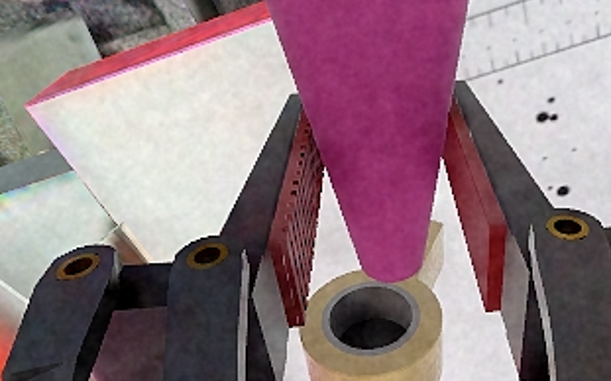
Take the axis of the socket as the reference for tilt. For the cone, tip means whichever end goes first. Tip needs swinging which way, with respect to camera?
Toward the camera.
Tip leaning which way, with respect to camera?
Away from the camera.
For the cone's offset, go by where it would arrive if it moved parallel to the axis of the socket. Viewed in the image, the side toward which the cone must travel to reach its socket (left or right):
Left
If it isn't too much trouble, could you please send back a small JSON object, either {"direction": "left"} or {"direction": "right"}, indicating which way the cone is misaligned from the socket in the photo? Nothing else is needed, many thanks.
{"direction": "right"}
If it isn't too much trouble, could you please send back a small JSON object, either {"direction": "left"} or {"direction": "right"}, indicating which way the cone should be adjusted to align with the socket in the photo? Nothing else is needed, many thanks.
{"direction": "left"}
